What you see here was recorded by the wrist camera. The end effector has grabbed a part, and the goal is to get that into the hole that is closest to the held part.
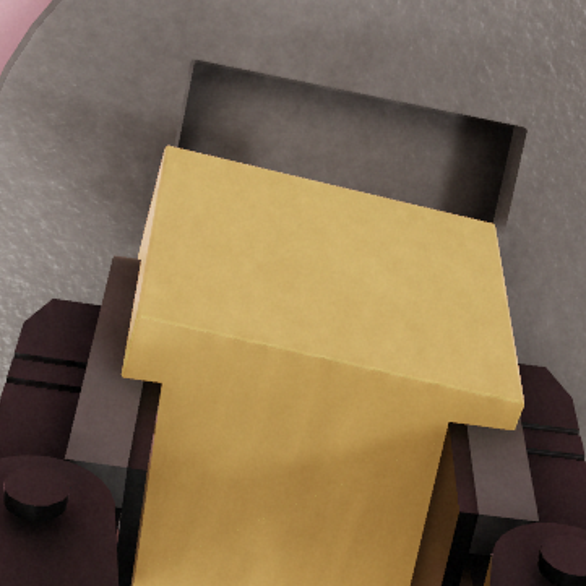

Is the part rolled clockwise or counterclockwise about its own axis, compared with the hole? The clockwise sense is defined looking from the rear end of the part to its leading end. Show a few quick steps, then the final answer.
Across its leading end, its midline runs from (131, 280) to (449, 353)
Matched to the hole, that would run from (130, 288) to (451, 346)
So it's rolled about 3° clockwise
Answer: Clockwise
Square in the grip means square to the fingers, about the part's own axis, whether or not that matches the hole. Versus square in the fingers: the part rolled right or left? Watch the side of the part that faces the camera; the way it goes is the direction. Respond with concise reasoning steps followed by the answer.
Across its leading end, its midline runs from (131, 280) to (449, 353)
Square in the fingers, that would run from (129, 295) to (453, 340)
So it's rolled about 6° right
Answer: Right
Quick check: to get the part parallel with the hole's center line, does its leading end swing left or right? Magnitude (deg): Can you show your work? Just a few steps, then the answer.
Leading end at (292, 317)
30 mm back along its center line: (287, 487)
If it were straight, that would be at (294, 374)
The difference has a component of 7.5 px left
At about 11.14 px/mm, that's 7.5 / 11.14 = 0.7 mm
Its rear end leans asin(0.7 / 30) = 1° that way, so its leading end points right
Answer: Left, 1 degree
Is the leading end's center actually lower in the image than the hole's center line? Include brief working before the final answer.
Leading end at (292, 317), hole at (327, 252)
Gap along the axis ≈ 23.8 mm
Pushed straight in, it lands at (291, 283)
Its miss has a component of 30.9 px down in the image
Scale that way ≈ 8.46 px/mm
Offset = 30.9 / 8.46 = 3.7 mm
Answer: Yes
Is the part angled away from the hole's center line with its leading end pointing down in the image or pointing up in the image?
Up
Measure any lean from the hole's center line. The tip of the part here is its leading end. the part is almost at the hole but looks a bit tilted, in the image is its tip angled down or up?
its tip is angled up.
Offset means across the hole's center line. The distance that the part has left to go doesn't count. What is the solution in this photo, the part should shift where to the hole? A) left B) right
B
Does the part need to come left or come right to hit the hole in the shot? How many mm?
Right, 4.2 mm
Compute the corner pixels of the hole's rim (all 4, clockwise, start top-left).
(191, 58), (527, 127), (458, 439), (129, 375)
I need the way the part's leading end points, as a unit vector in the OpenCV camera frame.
[0.00, -0.51, 0.86]
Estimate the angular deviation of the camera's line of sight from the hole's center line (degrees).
8 degrees
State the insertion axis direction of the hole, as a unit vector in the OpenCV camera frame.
[-0.03, -0.16, 0.99]
